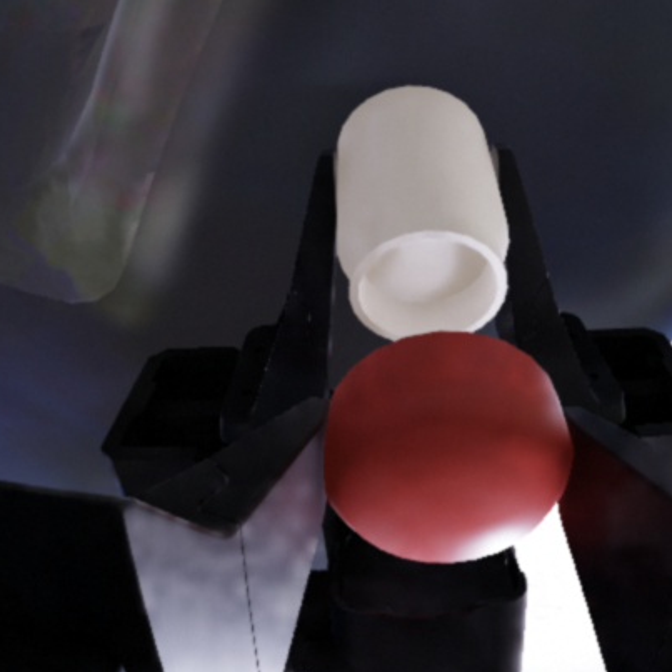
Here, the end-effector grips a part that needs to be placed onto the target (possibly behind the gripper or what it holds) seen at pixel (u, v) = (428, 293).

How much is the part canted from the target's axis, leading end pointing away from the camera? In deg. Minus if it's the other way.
15
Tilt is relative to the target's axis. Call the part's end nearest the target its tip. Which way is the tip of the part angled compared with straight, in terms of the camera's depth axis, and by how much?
Away from the camera, 15°
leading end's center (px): (443, 429)
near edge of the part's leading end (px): (434, 331)
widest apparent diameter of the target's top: 158 px
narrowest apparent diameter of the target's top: 112 px
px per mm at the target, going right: 4.7
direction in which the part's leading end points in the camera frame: [0.02, -0.56, 0.83]
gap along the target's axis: 34 mm
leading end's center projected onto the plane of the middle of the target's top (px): (429, 293)
